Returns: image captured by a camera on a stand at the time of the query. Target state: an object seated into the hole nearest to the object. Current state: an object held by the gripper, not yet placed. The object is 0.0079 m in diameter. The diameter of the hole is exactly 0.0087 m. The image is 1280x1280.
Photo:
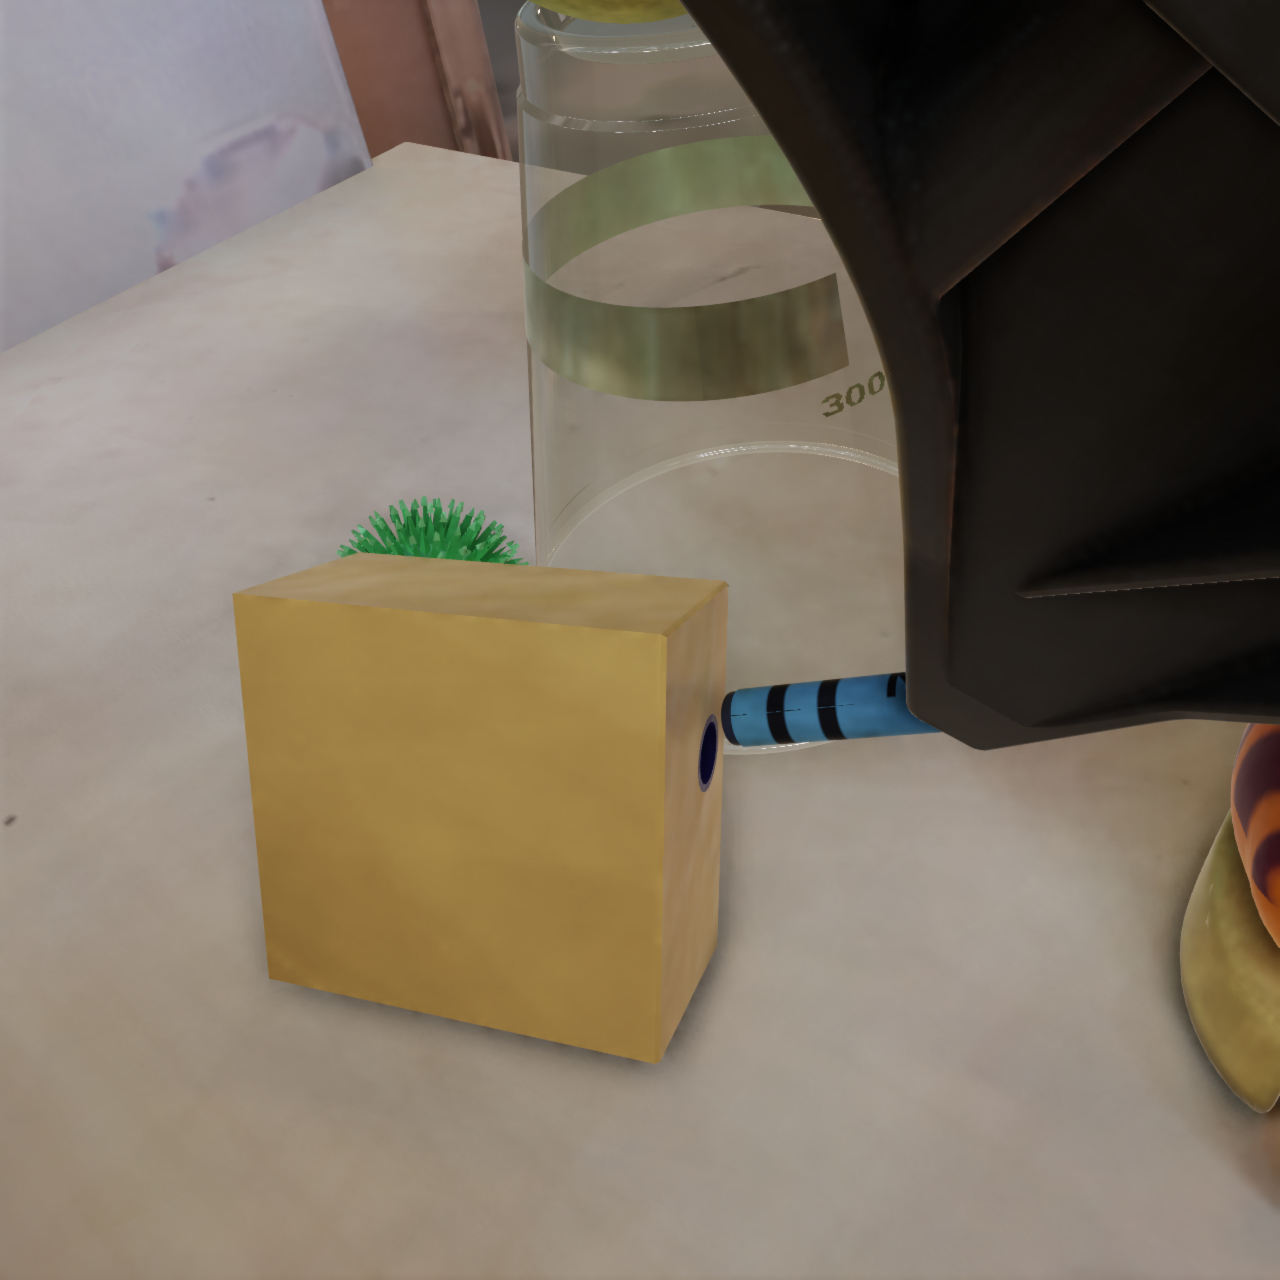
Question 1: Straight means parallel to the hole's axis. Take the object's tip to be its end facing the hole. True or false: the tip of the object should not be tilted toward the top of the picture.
False
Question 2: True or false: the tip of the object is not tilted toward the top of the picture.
True
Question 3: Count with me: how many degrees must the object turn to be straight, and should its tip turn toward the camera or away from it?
14 degrees, toward the camera.
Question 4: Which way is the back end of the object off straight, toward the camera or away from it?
Toward the camera, by 14°.
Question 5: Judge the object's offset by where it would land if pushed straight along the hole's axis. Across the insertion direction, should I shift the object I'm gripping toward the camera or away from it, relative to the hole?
I should shift it away from the camera.
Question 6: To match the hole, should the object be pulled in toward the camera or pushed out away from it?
Pushed out
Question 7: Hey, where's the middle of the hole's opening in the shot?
(708, 753)
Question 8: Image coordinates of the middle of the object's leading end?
(731, 718)
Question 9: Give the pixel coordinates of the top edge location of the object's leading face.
(730, 691)
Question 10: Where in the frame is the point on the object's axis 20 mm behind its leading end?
(873, 706)
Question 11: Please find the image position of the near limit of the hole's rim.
(701, 752)
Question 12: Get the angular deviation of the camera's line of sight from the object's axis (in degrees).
65 degrees
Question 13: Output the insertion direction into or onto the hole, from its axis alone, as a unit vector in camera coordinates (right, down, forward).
[-0.95, -0.09, 0.30]
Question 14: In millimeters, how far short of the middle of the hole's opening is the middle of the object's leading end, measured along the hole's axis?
3.1 mm
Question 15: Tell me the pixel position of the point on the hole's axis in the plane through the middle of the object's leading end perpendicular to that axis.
(730, 755)
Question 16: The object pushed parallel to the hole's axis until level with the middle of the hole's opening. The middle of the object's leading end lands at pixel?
(709, 716)
